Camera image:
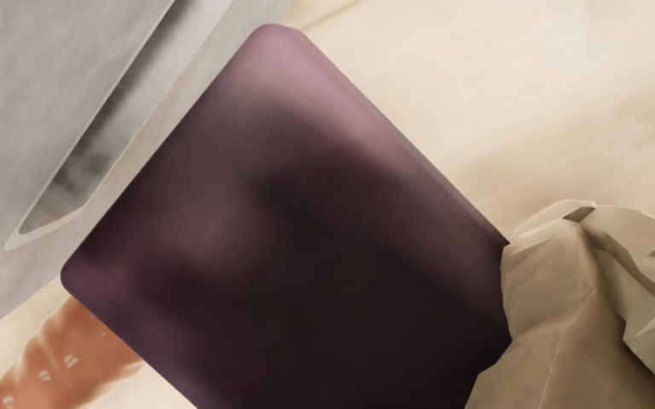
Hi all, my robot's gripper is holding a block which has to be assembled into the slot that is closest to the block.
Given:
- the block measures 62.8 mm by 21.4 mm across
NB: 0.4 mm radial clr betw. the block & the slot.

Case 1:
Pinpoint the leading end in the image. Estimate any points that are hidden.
(170, 151)
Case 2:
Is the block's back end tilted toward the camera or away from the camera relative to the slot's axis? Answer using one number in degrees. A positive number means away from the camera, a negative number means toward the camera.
-0.8
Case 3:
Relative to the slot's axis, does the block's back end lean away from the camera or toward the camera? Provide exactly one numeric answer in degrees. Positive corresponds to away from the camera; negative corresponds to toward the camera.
-0.8
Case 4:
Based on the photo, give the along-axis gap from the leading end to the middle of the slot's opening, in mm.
11.5
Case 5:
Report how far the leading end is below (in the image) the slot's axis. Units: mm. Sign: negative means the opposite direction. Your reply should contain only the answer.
3.7
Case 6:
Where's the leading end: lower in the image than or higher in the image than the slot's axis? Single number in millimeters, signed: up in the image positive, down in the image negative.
-3.7
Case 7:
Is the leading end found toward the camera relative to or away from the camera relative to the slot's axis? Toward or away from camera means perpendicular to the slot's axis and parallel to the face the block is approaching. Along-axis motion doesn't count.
Toward
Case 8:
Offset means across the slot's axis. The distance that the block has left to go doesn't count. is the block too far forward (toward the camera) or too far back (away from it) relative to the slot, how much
too far forward, 3.3 mm
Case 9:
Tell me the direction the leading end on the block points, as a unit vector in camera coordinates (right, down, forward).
[-0.71, -0.70, -0.08]
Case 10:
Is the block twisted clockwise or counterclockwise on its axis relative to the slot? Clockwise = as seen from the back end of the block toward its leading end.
Counterclockwise
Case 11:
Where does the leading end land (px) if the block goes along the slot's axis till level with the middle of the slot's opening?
(118, 110)
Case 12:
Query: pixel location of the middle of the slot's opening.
(137, 98)
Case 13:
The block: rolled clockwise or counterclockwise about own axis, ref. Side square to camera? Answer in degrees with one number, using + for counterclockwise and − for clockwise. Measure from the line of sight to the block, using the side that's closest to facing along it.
27.7
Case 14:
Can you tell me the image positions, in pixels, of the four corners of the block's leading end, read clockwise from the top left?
(259, 14), (294, 24), (113, 238), (48, 276)
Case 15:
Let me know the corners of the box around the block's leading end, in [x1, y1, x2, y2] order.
[48, 14, 294, 276]
